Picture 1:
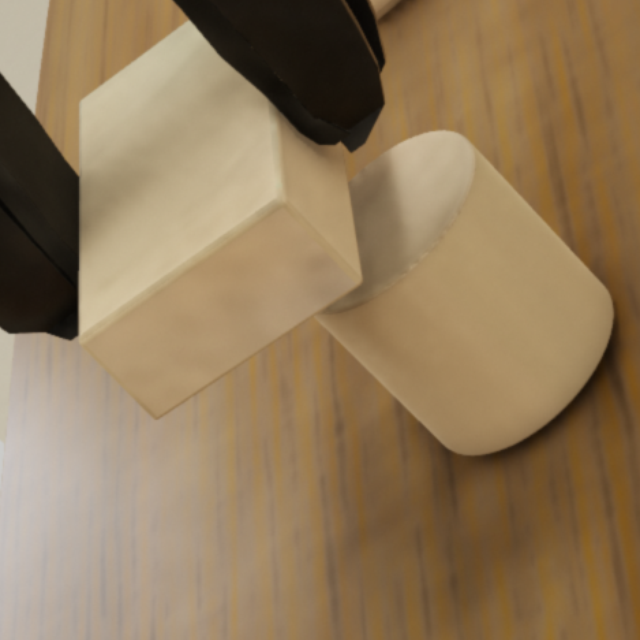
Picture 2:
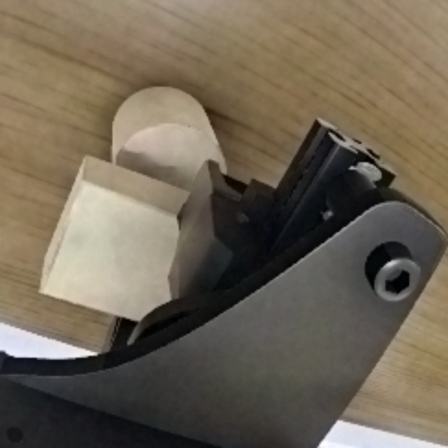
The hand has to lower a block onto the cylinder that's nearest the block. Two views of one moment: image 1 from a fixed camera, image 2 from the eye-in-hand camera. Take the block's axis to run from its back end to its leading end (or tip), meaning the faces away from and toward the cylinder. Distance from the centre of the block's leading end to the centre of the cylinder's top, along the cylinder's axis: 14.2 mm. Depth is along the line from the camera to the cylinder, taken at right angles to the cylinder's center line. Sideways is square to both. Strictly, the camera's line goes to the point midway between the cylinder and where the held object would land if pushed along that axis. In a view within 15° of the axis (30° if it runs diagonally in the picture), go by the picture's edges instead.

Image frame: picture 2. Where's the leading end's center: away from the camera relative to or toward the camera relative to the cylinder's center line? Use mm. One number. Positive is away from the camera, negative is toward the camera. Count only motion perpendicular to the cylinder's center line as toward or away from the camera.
+12.5
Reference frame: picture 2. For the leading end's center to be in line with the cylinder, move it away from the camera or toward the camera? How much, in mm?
Toward, 12.5 mm
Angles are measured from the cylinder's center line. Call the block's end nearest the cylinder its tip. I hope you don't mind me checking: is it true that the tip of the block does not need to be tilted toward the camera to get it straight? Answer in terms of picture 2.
No
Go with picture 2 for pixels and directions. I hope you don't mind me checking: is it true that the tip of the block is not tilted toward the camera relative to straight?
Yes
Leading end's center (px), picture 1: (246, 224)
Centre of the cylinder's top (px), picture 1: (381, 219)
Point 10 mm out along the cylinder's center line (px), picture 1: (330, 167)
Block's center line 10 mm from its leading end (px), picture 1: (195, 168)
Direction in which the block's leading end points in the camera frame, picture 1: [0.62, 0.64, 0.45]
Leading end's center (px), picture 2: (181, 248)
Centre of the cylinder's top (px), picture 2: (170, 176)
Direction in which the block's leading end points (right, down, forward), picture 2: [-0.02, -0.59, 0.81]
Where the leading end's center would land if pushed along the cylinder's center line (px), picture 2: (175, 217)
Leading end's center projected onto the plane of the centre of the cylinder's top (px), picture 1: (320, 296)
